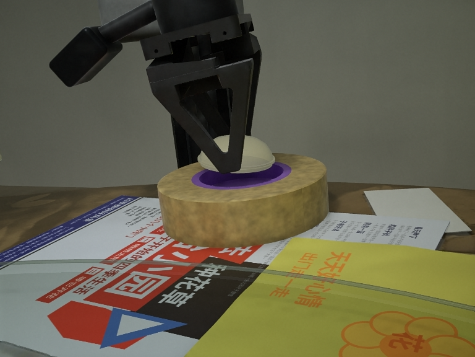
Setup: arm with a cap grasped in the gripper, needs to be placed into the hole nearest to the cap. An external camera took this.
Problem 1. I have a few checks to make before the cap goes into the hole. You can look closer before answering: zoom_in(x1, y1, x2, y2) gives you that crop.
zoom_in(170, 100, 320, 250)
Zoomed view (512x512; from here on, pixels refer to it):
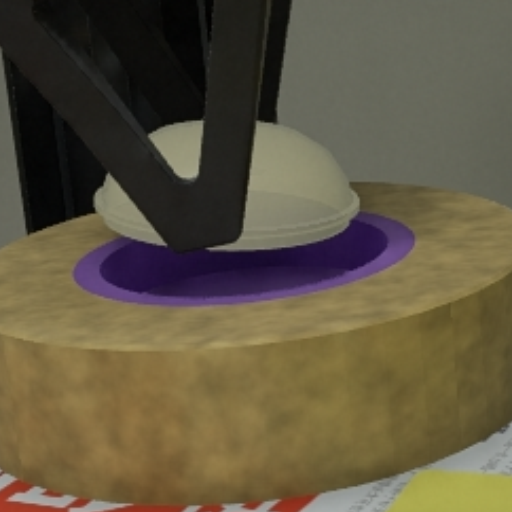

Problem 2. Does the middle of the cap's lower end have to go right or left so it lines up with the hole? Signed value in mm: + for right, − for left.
+2.8

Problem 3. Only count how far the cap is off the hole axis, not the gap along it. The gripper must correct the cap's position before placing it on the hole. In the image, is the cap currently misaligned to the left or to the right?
To the left

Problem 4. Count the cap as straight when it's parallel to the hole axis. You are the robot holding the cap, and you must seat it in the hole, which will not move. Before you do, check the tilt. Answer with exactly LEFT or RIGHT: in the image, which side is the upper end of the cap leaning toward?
RIGHT

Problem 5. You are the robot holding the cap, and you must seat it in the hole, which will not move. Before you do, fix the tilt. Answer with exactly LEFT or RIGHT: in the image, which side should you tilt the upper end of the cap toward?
LEFT

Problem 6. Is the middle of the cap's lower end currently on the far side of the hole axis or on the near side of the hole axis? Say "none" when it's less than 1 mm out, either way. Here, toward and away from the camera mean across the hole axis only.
Far side
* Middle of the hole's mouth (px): (243, 253)
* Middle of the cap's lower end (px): (226, 217)
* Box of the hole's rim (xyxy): [99, 214, 387, 297]
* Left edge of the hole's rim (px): (99, 268)
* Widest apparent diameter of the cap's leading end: 247 px
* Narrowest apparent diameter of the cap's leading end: 62 px
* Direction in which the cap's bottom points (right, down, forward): [-0.01, 0.96, 0.28]
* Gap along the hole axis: 7.4 mm
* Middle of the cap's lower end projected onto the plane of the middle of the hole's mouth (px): (230, 249)
